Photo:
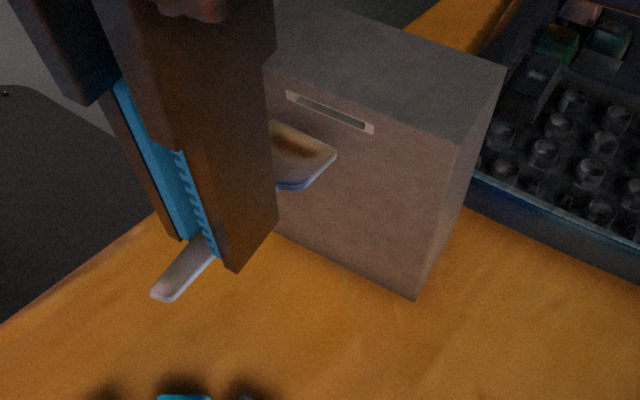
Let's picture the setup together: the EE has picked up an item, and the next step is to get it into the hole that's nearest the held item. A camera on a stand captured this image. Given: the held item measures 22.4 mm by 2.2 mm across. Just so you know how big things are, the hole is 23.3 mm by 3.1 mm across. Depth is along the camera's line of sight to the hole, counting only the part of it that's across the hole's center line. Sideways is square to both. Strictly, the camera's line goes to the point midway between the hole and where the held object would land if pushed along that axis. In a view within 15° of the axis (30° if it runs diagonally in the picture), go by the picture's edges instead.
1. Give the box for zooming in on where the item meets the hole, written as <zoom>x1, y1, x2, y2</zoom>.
<zoom>100, 20, 440, 360</zoom>
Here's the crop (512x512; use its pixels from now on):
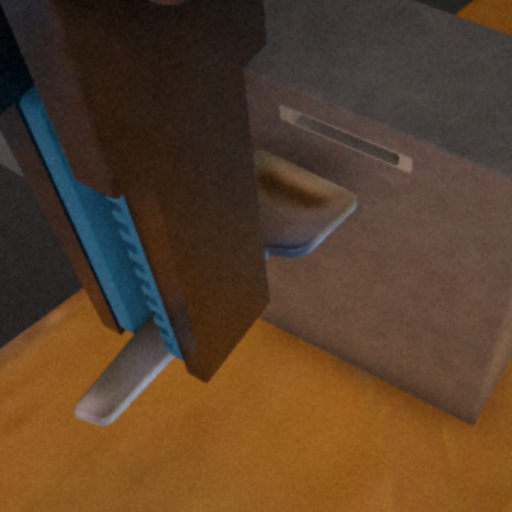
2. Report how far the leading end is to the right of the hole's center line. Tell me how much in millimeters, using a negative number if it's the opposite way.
-1.0
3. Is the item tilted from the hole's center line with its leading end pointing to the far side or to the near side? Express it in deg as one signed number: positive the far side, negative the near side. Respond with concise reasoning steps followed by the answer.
Leading end at [308, 171]
50 mm back along its center line: [128, 369]
If it were straight, that would be at [132, 375]
The difference has a component of 1.8 px to the near side
At about 2.38 px/mm, that's 1.8 / 2.38 = 0.8 mm
Its tail end leans asin(0.8 / 50) = 1° that way, so its leading end points to the far side
So: 1
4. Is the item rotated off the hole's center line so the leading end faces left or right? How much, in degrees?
right, 1 degree
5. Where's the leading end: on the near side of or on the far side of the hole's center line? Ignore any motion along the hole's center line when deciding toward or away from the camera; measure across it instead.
near side
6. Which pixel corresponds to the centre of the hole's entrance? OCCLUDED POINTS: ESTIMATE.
[344, 138]
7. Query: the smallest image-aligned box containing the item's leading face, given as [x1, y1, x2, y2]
[258, 147, 360, 197]
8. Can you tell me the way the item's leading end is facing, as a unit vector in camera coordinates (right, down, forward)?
[0.52, -0.65, 0.56]
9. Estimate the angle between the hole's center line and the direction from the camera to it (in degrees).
50 degrees
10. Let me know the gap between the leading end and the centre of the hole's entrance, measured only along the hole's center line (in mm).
12.4 mm
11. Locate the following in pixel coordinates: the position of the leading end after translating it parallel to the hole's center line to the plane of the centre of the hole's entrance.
[342, 131]
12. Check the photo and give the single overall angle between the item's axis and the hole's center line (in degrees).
2 degrees
